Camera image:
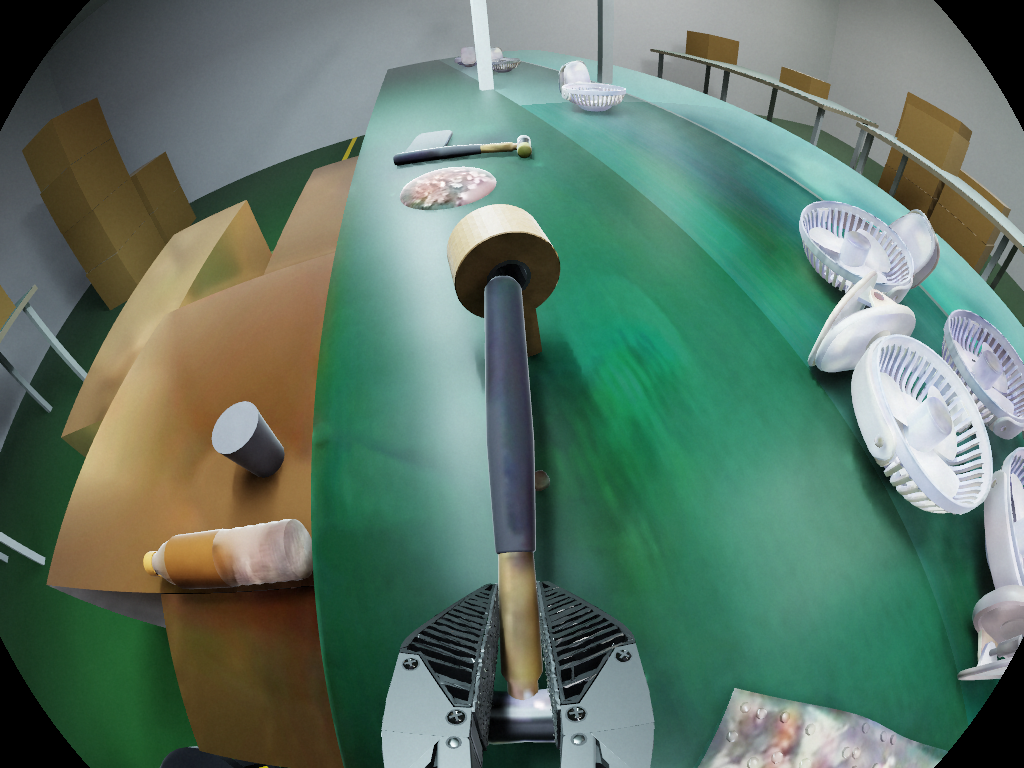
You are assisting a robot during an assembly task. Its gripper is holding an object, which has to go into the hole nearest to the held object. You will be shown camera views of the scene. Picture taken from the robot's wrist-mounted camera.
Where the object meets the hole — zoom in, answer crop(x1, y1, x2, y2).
crop(430, 250, 580, 400)
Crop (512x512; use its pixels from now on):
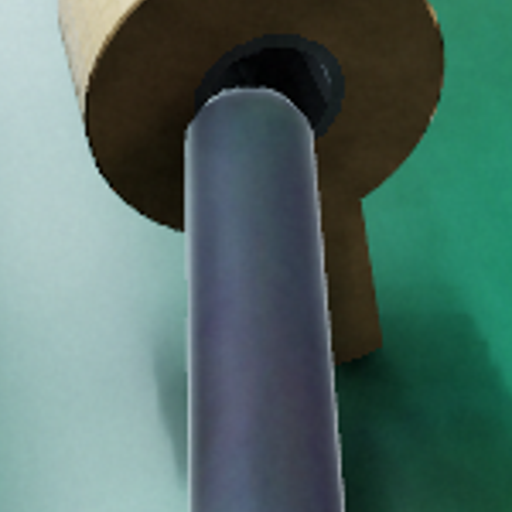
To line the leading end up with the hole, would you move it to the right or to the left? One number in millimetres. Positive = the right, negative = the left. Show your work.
Leading end at [248, 123], hole at [270, 99]
Gap along the axis ≈ 5.1 mm
Pushed straight in, it lands at [241, 106]
Its miss has a component of 28.7 px to the left
Scale that way ≈ 5.77 px/mm
Offset = 28.7 / 5.77 = 5.0 mm
Answer: 5.0
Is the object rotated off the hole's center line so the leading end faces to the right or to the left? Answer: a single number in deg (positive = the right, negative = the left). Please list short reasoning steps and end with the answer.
Leading end at [248, 123]
50 mm back along its center line: [259, 363]
If it were straight, that would be at [329, 324]
The difference has a component of 80.5 px to the left
At about 6.83 px/mm, that's 80.5 / 6.83 = 11.8 mm
Its rear end leans asin(11.8 / 50) = 14° that way, so its leading end points to the right
Answer: 14
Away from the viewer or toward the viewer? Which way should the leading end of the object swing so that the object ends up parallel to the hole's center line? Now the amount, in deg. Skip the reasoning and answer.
Away, 5 deg
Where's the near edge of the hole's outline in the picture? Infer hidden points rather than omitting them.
[250, 52]
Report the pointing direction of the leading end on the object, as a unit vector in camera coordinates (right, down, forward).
[-0.05, -0.86, 0.51]
